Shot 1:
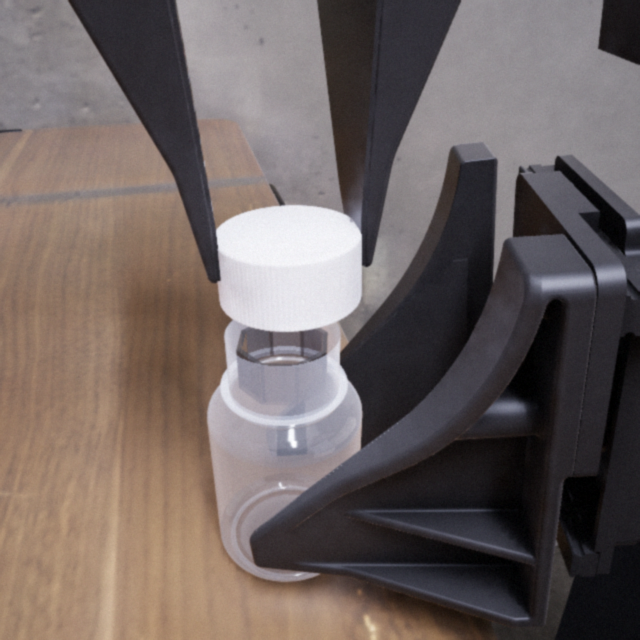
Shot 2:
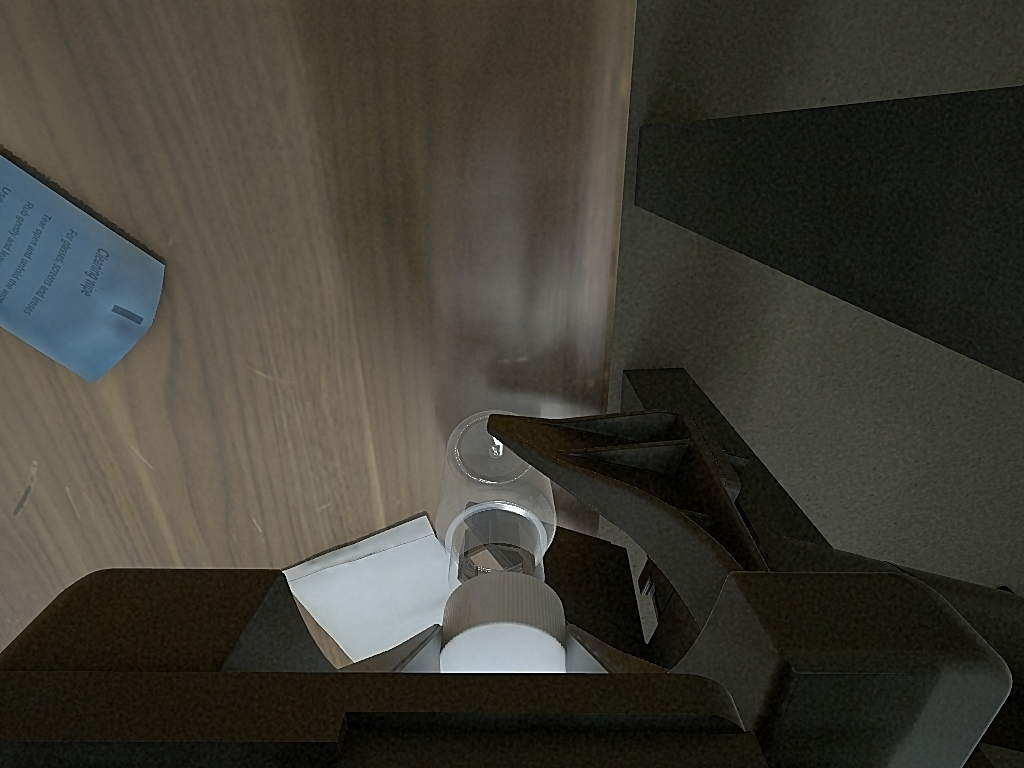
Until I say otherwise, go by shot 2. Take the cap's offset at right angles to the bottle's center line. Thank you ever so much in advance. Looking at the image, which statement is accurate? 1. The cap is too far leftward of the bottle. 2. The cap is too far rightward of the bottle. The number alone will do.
2
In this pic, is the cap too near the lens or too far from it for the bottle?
Too far
